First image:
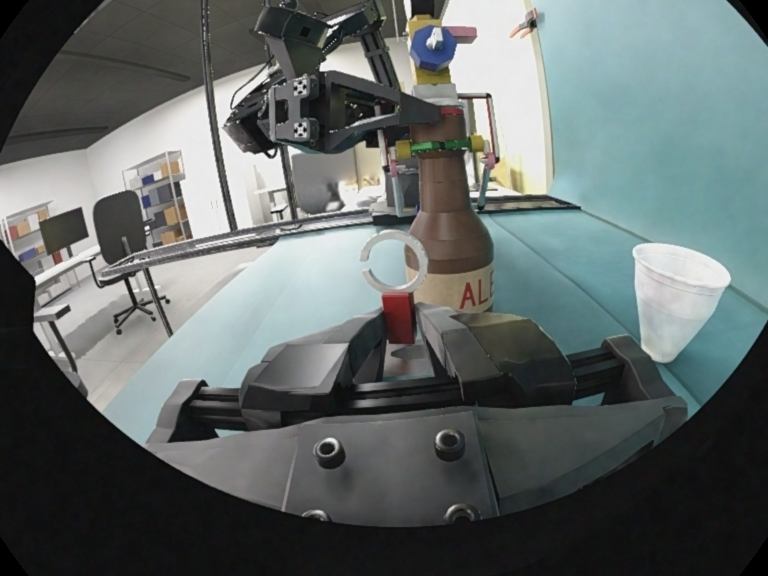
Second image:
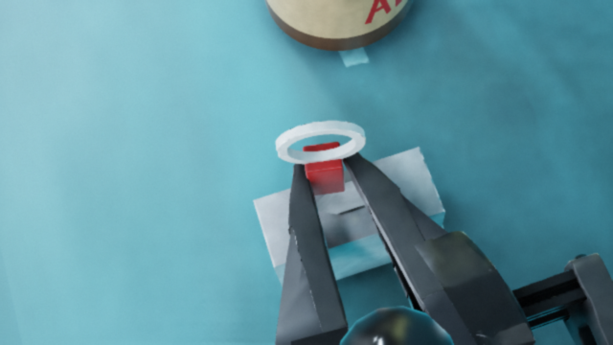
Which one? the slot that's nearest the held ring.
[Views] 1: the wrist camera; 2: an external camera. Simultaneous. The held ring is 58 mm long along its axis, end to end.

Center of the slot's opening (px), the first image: (419, 351)
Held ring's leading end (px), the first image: (403, 339)
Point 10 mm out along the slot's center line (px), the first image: (418, 334)
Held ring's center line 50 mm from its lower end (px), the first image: (391, 247)
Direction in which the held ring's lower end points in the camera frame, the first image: [0.13, 0.90, 0.42]
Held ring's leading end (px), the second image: (326, 181)
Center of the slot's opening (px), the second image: (352, 196)
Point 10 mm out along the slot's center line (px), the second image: (351, 187)
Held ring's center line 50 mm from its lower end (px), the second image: (319, 134)
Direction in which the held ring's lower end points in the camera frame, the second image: [0.07, 0.33, 0.94]
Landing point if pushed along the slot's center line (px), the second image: (327, 183)
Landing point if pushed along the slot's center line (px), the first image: (403, 343)

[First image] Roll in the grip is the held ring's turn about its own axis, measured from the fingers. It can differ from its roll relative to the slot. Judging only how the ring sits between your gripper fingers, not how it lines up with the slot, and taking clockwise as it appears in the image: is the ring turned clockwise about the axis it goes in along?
Yes

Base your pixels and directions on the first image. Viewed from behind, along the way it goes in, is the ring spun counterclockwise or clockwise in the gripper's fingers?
clockwise

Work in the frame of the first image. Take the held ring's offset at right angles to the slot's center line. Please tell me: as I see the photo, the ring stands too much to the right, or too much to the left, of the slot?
Too much to the left

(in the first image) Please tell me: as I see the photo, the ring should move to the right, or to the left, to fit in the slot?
To the right

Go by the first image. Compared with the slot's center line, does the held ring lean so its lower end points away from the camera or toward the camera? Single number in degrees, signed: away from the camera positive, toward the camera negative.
1

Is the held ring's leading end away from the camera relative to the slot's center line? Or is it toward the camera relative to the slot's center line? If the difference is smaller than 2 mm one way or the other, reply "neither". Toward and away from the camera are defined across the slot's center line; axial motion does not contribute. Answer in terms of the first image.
Away

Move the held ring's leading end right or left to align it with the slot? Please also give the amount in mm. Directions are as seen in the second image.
Right, 9.4 mm
